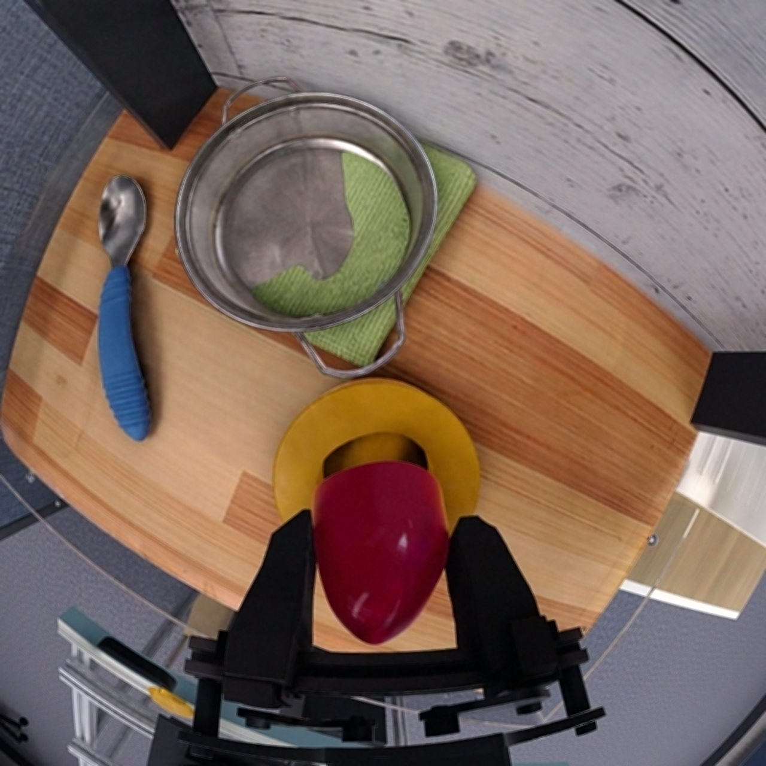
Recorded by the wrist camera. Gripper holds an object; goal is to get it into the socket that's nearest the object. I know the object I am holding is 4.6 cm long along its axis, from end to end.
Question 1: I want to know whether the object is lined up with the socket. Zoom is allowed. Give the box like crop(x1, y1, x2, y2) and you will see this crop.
crop(260, 370, 560, 670)
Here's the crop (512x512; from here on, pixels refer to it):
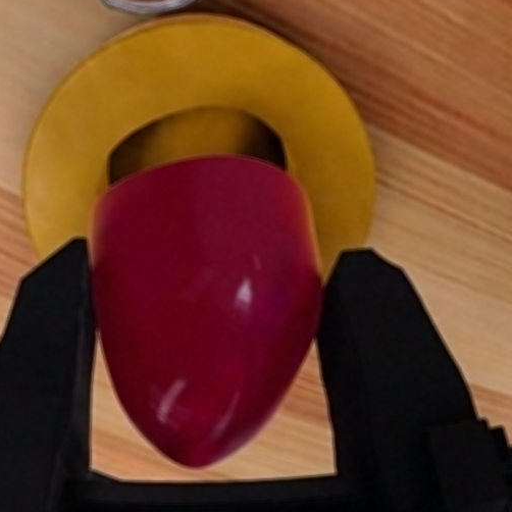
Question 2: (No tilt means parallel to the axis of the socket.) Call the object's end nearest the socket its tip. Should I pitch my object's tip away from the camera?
Yes.
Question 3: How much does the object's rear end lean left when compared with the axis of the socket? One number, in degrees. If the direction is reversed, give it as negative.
0
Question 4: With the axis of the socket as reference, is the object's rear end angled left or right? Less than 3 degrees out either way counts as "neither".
neither
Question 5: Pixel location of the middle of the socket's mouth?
(199, 201)
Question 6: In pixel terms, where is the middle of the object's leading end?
(201, 226)
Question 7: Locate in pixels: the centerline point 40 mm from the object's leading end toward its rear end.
(213, 423)
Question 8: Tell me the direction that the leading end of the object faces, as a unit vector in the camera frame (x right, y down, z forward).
[-0.05, -0.57, 0.82]
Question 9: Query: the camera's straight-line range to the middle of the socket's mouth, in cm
13.9 cm
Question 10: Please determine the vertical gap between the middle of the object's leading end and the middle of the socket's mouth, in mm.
13.7 mm
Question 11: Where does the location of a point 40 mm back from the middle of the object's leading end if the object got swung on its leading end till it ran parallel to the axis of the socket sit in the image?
(207, 330)
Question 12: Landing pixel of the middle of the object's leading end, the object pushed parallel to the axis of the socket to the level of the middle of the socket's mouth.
(200, 203)
